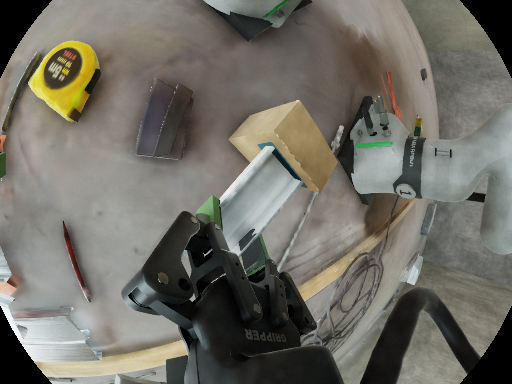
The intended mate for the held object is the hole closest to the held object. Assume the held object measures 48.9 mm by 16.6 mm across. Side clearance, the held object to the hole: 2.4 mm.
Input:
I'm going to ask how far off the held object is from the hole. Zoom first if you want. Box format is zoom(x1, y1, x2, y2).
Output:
zoom(150, 80, 380, 310)
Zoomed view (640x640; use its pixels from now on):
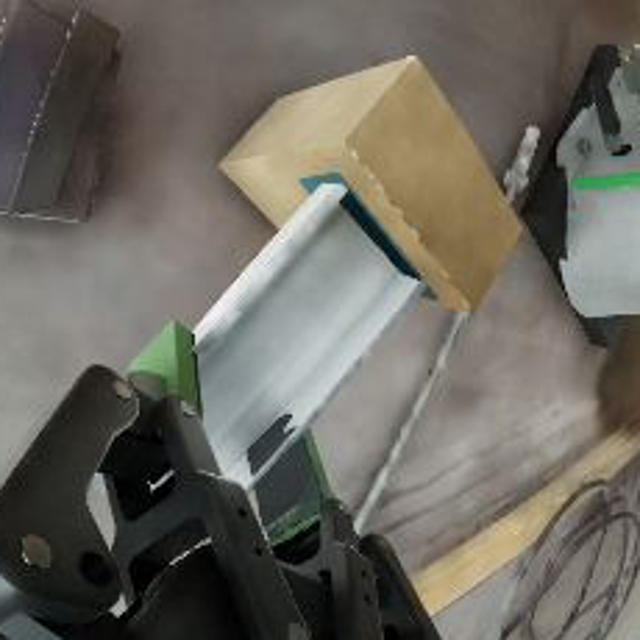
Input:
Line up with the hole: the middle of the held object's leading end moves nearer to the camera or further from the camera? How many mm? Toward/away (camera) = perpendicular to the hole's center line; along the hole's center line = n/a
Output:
Unclear from this view: somewhere between 9 mm further and 20 mm further. A closer look or another angle would help.
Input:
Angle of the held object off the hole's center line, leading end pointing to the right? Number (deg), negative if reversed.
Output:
+5
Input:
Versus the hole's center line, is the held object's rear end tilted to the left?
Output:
yes
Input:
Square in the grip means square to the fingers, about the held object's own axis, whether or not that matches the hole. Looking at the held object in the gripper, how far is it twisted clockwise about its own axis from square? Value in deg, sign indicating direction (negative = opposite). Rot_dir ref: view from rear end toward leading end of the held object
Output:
-3
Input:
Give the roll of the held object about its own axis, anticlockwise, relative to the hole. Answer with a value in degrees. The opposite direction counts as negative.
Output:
+3
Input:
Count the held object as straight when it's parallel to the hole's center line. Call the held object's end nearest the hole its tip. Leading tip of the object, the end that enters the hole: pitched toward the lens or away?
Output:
Toward the lens
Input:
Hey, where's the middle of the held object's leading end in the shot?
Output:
[375, 234]
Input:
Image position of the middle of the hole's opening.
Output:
[370, 240]
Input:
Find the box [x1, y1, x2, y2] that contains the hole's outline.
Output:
[309, 187, 427, 289]
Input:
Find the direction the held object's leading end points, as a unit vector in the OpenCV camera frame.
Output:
[0.65, -0.76, 0.07]
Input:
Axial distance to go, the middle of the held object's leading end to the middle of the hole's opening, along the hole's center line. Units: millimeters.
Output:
4 mm
